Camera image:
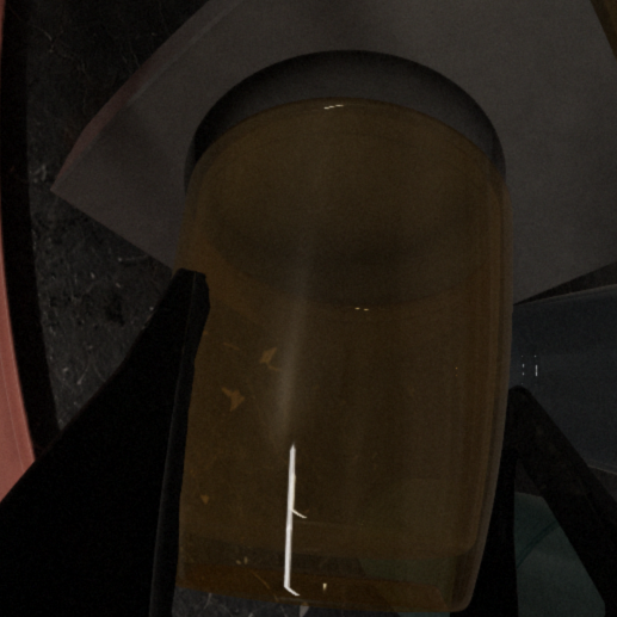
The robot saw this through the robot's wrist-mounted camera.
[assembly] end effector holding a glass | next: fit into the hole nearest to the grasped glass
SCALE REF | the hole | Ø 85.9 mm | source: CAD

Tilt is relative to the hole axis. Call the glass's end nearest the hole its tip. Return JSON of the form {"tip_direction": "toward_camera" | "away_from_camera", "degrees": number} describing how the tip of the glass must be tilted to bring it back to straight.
{"tip_direction": "away_from_camera", "degrees": 7}

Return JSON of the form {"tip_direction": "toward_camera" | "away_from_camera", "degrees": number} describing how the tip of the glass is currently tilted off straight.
{"tip_direction": "toward_camera", "degrees": 7}

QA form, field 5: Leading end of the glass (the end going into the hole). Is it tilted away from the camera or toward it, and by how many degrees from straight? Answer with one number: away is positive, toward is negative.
-7°

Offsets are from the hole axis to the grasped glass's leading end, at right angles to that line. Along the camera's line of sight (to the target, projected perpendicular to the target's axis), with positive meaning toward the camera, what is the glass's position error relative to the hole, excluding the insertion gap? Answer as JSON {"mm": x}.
{"mm": -3.9}

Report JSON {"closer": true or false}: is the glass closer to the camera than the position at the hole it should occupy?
{"closer": false}

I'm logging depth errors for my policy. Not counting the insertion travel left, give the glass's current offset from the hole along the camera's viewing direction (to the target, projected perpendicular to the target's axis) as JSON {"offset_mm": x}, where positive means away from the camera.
{"offset_mm": 3.9}

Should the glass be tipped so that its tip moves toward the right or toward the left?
Its tip should move toward the left.
